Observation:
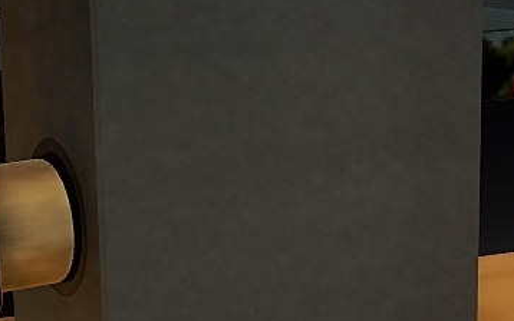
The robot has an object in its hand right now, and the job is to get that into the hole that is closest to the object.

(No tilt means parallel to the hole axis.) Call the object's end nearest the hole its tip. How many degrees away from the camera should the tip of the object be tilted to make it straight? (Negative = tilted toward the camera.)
2°
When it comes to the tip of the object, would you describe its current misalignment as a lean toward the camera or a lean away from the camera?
Toward
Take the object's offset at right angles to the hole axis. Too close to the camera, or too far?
Too close.
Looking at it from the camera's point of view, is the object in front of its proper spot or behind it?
front
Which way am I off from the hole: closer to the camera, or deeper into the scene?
Closer to the camera.
